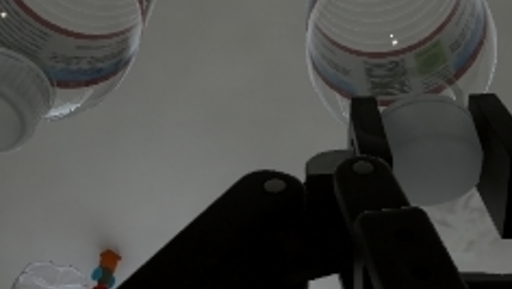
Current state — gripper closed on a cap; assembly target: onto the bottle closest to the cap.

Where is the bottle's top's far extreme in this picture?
[423, 146]
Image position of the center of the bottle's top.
[414, 110]
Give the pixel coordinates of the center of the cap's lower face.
[420, 134]
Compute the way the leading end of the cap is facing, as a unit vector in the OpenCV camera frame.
[0.00, -0.64, 0.77]
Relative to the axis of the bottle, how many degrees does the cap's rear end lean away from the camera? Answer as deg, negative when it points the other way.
2
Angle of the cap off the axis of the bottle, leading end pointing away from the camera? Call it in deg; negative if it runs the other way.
-2
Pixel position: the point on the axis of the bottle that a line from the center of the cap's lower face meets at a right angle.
[423, 146]
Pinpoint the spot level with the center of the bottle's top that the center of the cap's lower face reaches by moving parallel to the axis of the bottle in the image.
[411, 98]
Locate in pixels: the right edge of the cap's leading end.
[473, 121]
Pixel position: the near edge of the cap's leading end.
[410, 95]
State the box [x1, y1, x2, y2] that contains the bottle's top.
[364, 69, 465, 148]
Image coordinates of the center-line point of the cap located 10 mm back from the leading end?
[427, 159]
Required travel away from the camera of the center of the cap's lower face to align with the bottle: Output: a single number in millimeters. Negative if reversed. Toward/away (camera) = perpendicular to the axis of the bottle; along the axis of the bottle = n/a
4.7
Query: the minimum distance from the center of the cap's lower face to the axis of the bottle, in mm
4.7 mm
